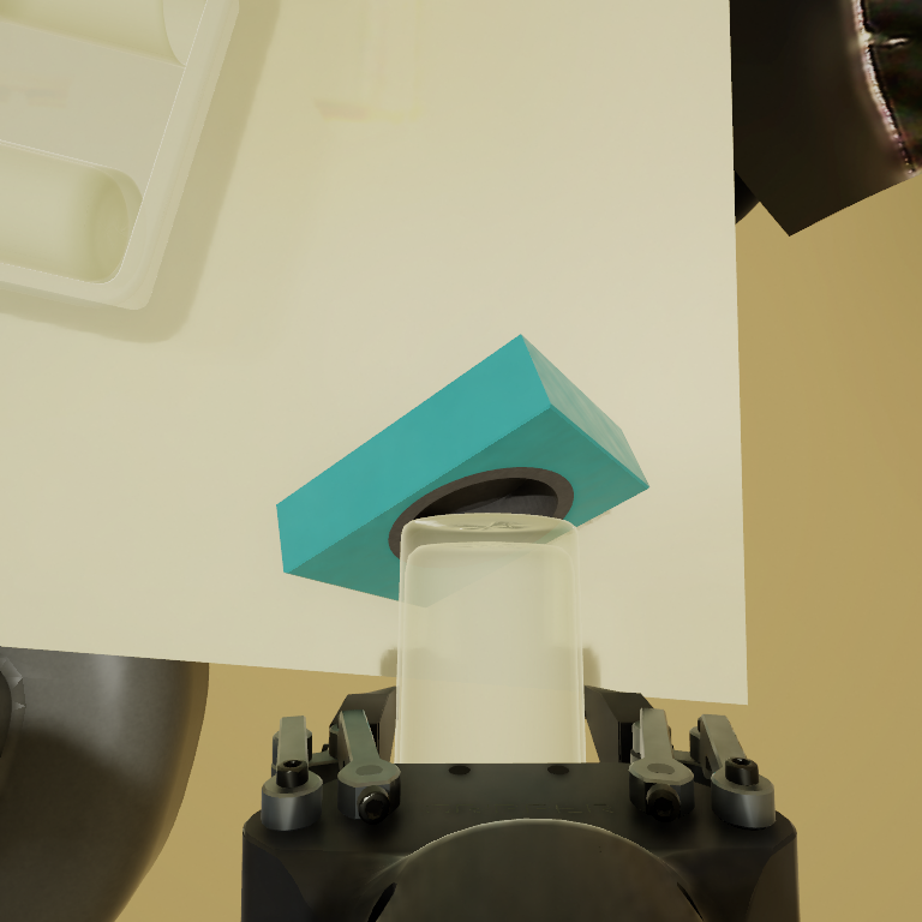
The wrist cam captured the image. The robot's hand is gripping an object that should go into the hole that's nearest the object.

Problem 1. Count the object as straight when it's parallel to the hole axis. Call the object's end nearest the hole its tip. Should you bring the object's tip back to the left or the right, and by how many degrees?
The left, 17°

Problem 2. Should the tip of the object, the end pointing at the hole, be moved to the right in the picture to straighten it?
No

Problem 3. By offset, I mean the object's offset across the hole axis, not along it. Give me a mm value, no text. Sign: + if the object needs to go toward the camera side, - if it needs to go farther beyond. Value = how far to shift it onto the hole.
-24.8

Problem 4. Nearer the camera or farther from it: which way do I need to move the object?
Farther from it.

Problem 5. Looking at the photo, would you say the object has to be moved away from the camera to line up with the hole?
Yes

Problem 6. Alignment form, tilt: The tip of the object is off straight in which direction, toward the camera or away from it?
The tip is off straight by 19° toward the camera.

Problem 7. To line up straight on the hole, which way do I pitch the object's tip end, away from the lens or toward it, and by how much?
Away from the lens, 19°
